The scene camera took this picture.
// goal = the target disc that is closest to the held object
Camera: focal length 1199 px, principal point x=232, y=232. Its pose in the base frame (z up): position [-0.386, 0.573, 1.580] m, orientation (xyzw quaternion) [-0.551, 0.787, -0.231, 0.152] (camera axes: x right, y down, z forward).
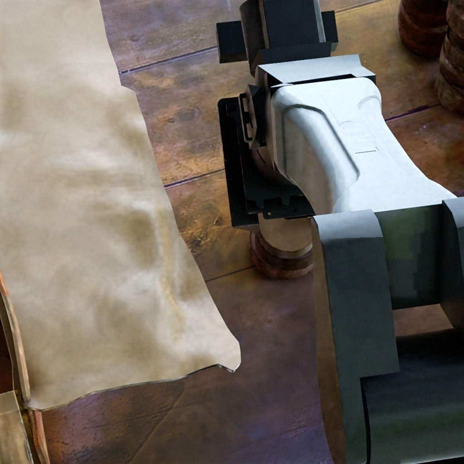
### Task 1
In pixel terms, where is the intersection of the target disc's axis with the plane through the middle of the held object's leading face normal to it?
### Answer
x=290, y=222

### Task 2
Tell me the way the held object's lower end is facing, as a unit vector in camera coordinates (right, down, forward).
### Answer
[0.00, 0.37, 0.93]

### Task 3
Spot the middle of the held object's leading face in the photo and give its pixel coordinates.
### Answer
x=286, y=228

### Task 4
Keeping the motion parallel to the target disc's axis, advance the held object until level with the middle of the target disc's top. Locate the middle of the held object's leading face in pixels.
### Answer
x=286, y=232

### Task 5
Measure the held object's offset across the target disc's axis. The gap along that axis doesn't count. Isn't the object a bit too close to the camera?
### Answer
Yes

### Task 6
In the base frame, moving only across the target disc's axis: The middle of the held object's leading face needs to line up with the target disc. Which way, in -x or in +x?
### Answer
+x

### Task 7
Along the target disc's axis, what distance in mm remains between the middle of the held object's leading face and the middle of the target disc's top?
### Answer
7.1 mm

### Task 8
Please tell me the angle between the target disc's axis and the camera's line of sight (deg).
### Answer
33°

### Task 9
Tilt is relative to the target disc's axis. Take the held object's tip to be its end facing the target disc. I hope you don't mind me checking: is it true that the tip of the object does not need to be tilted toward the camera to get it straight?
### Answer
No

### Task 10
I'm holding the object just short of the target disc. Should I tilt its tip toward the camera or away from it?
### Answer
Toward the camera.

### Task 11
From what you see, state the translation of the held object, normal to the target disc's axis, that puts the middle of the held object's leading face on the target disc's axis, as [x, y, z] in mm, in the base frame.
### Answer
[4.8, -5.0, 0.0]

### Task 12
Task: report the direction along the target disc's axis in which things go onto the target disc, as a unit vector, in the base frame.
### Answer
[0.00, 0.00, -1.00]

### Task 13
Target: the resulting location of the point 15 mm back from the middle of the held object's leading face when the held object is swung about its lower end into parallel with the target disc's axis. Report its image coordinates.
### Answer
x=287, y=218

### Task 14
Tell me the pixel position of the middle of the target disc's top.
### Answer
x=289, y=226
